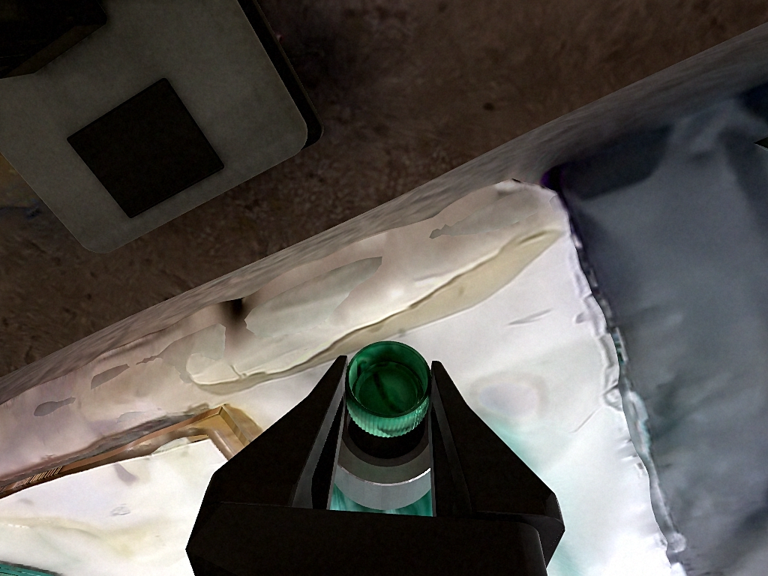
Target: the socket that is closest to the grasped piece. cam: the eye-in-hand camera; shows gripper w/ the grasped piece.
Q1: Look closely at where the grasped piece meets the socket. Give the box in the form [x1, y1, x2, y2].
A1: [290, 350, 490, 550]
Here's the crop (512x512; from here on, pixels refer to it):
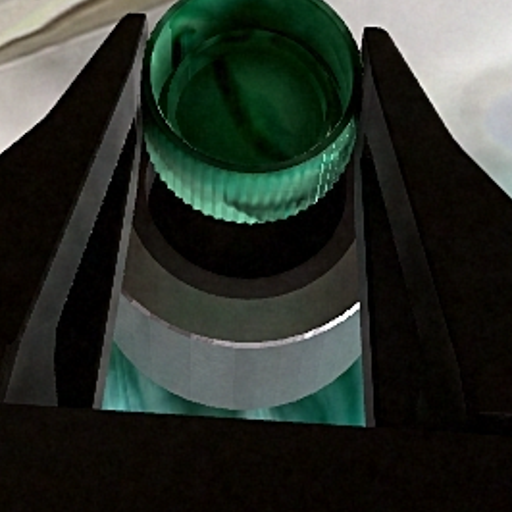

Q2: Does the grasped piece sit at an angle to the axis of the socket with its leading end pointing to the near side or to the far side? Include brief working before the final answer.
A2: If it were straight, the grasped piece would be seen about 31° from end-on
It's seen about 26° from end-on
Its back end leans 31 - 26 = 5° to the near side, so its leading end points to the far side
=> Far side

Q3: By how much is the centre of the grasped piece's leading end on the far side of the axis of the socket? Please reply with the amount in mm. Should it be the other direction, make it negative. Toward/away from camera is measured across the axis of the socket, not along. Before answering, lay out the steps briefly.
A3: Leading end at [249, 123], socket at [246, 180]
Gap along the axis ≈ 22.9 mm
Pushed straight in, it lands at [244, 196]
Its miss has a component of 16.2 px to the near side
Scale that way ≈ 5.62 px/mm
Offset = 16.2 / 5.62 = 2.9 mm
=> -2.9

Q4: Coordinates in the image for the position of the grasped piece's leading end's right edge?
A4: [354, 130]

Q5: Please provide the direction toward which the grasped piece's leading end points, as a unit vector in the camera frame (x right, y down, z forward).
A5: [-0.02, 0.62, 0.78]

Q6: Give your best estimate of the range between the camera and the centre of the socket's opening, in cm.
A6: 21.0 cm
